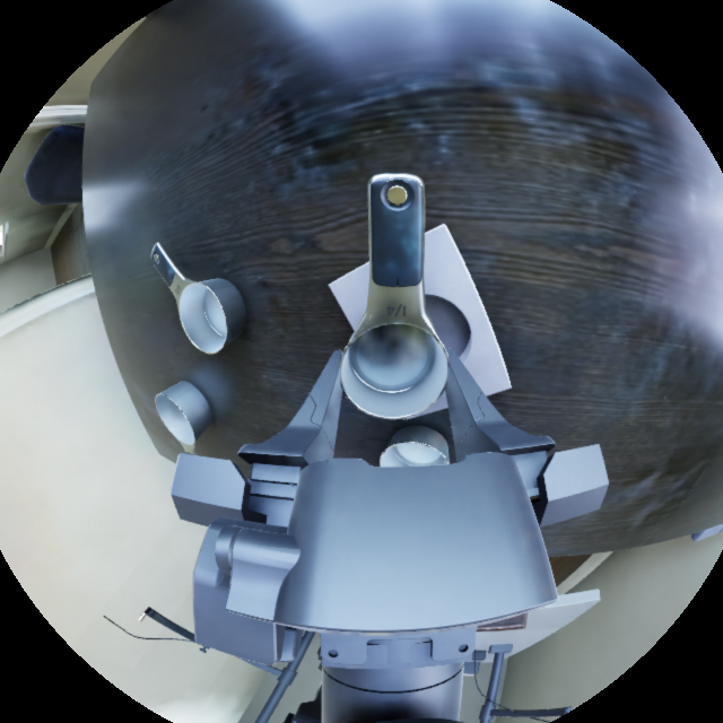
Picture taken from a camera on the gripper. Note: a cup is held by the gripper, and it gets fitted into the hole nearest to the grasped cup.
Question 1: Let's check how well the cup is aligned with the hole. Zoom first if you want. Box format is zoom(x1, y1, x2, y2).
zoom(290, 190, 510, 410)
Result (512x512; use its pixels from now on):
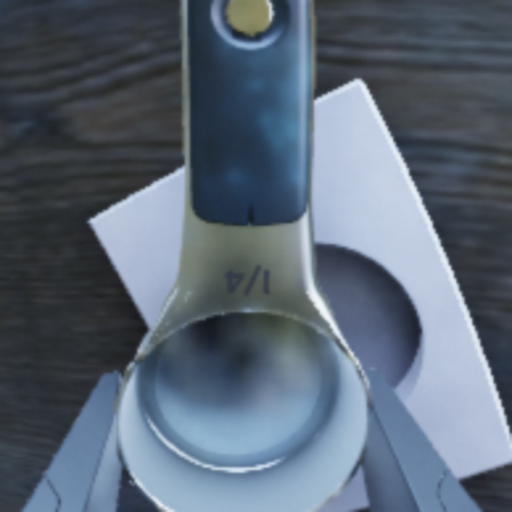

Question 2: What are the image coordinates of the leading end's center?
(238, 382)

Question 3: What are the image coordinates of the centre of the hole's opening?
(317, 347)

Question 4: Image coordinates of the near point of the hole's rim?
(359, 251)

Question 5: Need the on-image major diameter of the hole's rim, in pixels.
211

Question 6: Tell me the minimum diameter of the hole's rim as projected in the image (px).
195

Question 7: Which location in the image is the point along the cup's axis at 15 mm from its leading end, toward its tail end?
(241, 409)

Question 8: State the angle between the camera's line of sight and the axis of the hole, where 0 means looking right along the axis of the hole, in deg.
22

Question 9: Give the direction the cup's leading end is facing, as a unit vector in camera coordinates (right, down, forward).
[0.04, -0.45, 0.89]

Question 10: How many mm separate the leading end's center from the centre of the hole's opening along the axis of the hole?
14 mm

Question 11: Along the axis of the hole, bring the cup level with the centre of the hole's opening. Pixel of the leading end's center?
(248, 362)

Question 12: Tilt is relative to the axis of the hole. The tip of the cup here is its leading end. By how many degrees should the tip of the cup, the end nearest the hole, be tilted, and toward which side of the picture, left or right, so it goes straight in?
16° to the right

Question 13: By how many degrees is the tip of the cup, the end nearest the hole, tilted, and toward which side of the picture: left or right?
16° to the left

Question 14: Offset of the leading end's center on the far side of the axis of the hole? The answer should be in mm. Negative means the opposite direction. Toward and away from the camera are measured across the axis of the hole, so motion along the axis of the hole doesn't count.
12

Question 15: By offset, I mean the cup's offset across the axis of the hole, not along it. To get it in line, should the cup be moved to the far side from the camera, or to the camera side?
To the camera side, 12 mm.
